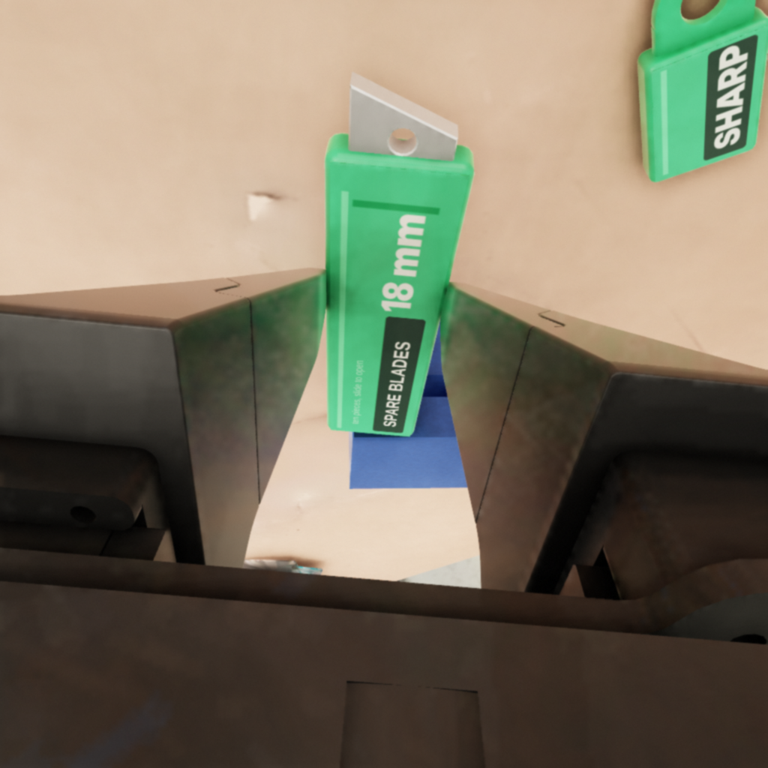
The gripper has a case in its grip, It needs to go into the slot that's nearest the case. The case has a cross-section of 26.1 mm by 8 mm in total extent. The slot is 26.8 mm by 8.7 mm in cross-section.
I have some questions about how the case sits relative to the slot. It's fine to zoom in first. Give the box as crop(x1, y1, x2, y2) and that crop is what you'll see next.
crop(140, 140, 520, 520)
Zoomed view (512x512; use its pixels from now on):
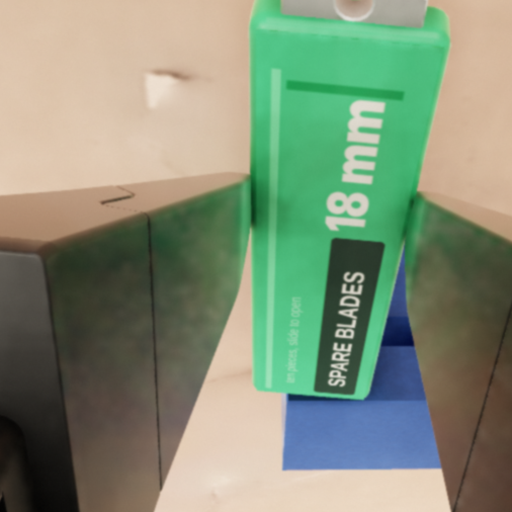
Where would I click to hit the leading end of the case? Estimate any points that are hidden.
(310, 383)
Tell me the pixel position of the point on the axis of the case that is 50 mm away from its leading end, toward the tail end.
(327, 234)
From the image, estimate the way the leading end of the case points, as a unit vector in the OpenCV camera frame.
[-0.08, 0.57, 0.82]
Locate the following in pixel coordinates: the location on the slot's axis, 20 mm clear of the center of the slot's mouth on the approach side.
(383, 278)
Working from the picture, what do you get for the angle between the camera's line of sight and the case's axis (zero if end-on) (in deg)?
31°
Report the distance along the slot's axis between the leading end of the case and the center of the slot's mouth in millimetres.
1.1 mm
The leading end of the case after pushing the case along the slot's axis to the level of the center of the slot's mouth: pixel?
(310, 386)
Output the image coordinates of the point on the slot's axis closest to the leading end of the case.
(373, 328)
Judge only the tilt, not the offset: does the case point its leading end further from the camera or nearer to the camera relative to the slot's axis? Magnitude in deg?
0°
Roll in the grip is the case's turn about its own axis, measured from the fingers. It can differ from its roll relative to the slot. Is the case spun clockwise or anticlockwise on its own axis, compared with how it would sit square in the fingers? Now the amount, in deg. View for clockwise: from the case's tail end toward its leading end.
0°
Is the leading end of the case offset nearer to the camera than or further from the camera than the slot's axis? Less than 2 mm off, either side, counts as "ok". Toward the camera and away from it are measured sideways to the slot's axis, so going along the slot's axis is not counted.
Nearer
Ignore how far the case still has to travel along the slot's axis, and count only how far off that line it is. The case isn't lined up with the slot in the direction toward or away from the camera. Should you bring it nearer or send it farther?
Farther
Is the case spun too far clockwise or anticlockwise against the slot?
clockwise
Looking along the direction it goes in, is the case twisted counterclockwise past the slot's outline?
No.
